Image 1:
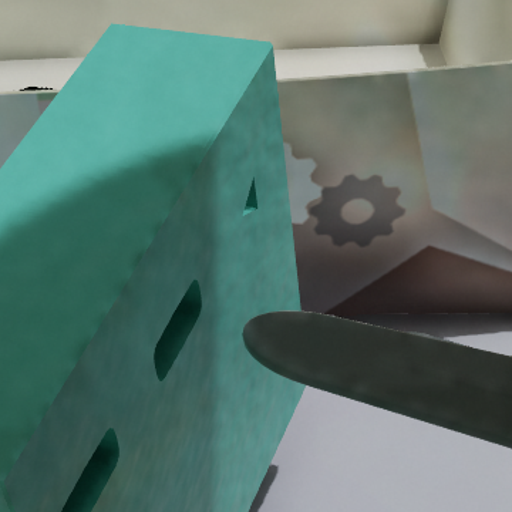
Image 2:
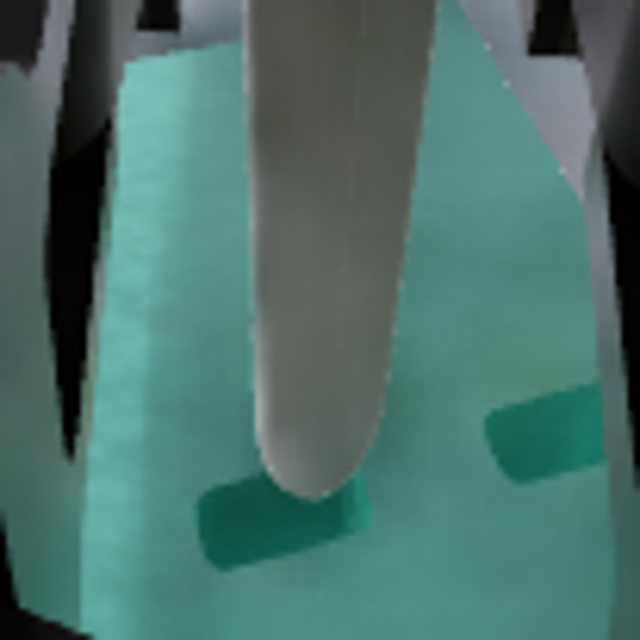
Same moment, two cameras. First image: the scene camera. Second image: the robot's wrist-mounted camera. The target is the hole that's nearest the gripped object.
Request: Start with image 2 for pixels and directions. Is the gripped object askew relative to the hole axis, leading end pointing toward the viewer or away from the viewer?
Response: Toward
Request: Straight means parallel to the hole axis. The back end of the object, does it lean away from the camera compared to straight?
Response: Yes
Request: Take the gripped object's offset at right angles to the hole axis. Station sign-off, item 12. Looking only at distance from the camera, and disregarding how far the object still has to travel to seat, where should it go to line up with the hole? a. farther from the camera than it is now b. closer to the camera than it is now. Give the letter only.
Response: a
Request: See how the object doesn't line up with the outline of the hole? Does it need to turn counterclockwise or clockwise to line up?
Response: clockwise
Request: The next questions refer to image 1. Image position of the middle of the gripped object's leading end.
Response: (243, 330)
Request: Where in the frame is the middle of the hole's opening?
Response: (178, 329)
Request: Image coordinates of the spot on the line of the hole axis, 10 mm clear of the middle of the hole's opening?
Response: (235, 342)
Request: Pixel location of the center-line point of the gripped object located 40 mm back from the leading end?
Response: (505, 399)
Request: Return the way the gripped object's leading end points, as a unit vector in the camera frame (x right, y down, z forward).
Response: [-0.87, -0.21, 0.44]
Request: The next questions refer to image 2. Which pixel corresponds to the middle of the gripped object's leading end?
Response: (316, 486)
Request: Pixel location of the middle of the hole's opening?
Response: (283, 510)
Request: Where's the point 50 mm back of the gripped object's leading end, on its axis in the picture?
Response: (334, 100)
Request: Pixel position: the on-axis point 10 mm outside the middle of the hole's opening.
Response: (285, 454)
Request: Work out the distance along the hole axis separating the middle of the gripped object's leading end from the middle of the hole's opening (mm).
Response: 12.6 mm
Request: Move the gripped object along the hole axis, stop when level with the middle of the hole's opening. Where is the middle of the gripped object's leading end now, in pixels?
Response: (312, 557)
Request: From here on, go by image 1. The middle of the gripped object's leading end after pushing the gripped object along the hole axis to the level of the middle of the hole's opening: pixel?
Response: (170, 313)
